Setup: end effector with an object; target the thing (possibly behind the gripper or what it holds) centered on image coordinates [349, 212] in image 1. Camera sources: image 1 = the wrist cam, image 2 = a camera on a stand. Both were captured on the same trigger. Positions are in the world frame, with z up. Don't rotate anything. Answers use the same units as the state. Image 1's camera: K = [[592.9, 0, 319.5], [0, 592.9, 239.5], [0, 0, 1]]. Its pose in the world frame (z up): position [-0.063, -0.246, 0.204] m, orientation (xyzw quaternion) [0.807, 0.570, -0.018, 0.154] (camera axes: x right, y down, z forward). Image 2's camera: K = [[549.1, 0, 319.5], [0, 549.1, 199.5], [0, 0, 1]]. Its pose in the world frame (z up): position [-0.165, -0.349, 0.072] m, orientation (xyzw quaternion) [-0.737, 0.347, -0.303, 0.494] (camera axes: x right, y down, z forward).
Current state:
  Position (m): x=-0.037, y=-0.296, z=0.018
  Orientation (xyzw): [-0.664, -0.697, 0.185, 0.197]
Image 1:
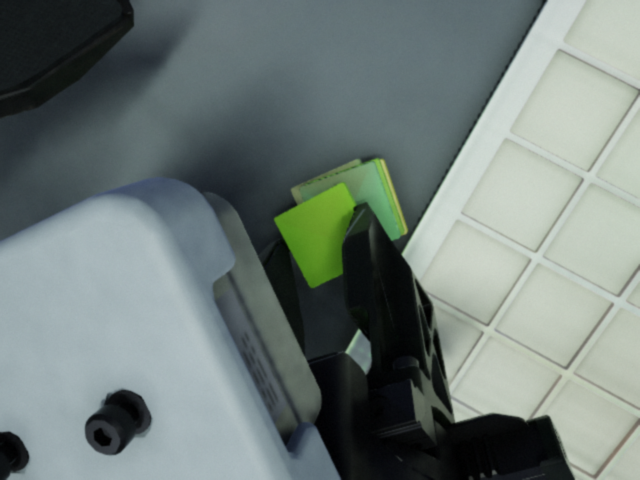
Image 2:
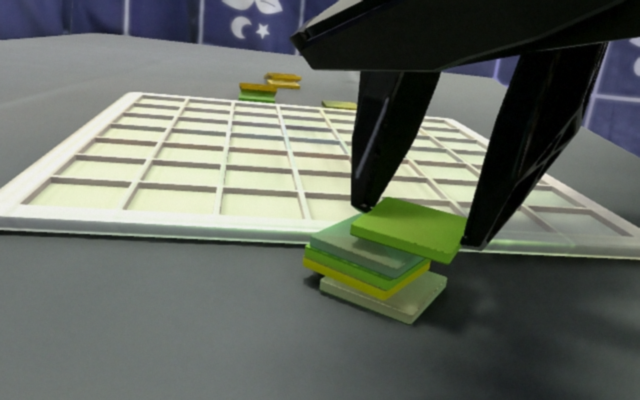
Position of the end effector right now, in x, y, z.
x=-0.037, y=-0.296, z=0.018
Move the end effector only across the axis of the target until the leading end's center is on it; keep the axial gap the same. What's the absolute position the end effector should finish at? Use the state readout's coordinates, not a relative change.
x=-0.041, y=-0.288, z=0.018
